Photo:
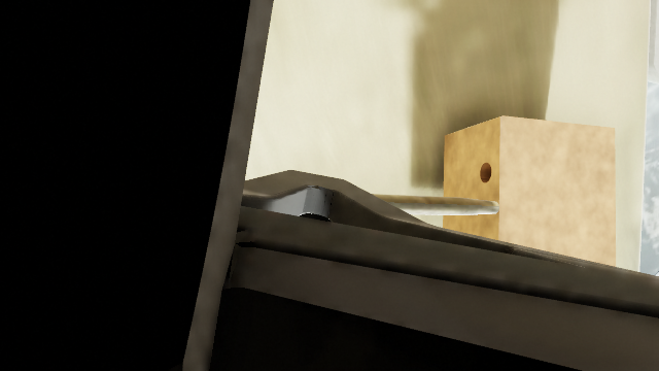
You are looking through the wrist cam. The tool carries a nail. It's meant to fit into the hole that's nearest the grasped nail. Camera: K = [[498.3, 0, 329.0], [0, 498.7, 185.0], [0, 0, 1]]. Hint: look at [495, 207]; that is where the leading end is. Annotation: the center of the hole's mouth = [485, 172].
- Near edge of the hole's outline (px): [491, 172]
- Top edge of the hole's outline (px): [486, 162]
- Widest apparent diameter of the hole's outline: 21 px
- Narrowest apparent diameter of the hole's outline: 12 px
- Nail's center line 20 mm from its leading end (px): [433, 205]
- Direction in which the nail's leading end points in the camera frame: [0.90, 0.04, 0.42]
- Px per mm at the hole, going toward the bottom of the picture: 3.6

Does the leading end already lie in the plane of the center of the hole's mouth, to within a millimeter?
Yes
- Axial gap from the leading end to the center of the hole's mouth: 1 mm
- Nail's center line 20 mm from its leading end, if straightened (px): [426, 203]
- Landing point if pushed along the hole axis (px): [497, 207]
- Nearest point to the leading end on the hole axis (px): [483, 172]

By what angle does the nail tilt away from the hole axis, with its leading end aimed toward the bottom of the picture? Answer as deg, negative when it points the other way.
-0.6

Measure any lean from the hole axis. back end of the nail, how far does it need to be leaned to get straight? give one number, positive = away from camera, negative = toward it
+10.4°

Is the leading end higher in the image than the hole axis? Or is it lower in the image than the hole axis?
Lower

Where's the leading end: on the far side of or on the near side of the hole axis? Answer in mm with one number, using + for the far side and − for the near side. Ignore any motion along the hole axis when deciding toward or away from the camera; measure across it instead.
-7
